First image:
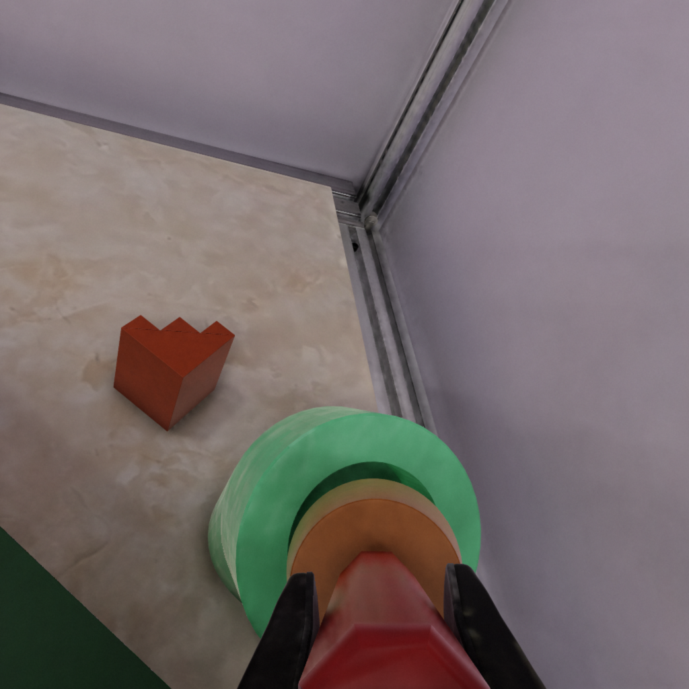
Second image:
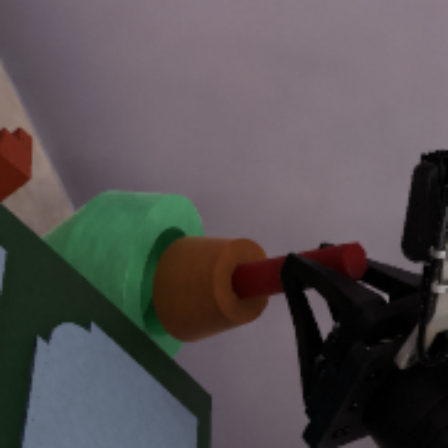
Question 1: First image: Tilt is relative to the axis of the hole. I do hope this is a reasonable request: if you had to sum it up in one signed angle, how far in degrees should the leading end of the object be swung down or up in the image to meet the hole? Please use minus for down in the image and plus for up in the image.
+14°
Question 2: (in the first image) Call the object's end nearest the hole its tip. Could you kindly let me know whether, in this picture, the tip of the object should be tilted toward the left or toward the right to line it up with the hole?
The tip should be tilted toward the left.
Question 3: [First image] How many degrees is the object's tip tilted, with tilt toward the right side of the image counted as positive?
21°
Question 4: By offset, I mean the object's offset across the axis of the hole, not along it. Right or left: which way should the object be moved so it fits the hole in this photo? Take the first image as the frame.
right
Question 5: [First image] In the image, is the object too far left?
Yes
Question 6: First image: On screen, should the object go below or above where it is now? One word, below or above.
above
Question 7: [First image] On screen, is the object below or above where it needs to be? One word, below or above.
below
